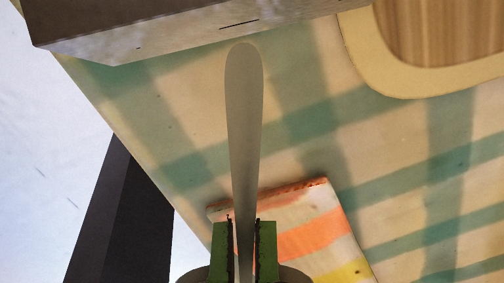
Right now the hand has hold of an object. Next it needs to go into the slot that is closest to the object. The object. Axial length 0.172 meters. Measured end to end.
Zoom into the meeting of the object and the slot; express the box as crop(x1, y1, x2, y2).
crop(120, 0, 340, 220)
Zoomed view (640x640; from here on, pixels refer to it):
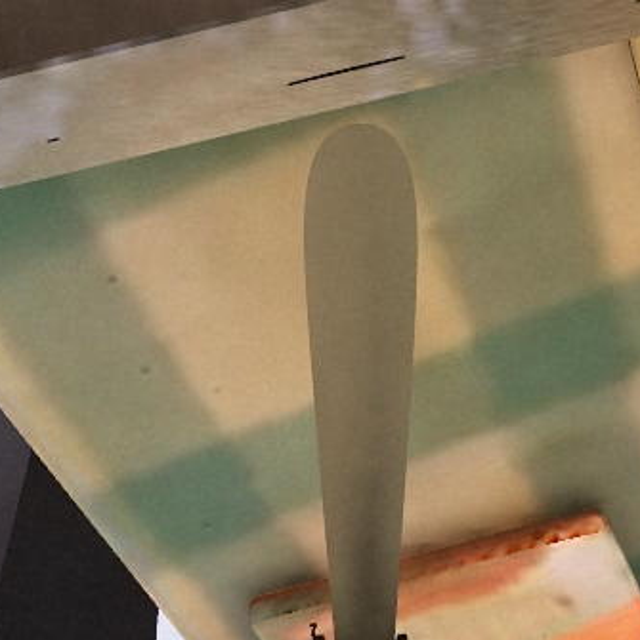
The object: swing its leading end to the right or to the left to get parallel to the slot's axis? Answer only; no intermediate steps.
Left
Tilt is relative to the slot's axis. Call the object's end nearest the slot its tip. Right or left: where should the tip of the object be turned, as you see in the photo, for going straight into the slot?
left
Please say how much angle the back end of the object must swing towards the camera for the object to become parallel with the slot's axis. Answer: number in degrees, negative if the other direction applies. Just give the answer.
6
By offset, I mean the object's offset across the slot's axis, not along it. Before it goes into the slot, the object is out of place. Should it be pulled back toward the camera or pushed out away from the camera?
Pushed out
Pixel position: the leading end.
(359, 123)
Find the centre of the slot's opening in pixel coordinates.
(346, 70)
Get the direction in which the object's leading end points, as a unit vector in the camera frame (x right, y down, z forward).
[-0.01, -0.98, -0.21]
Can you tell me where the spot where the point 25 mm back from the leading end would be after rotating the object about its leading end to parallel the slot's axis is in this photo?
(401, 307)
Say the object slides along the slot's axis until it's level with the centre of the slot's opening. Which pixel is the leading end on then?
(346, 66)
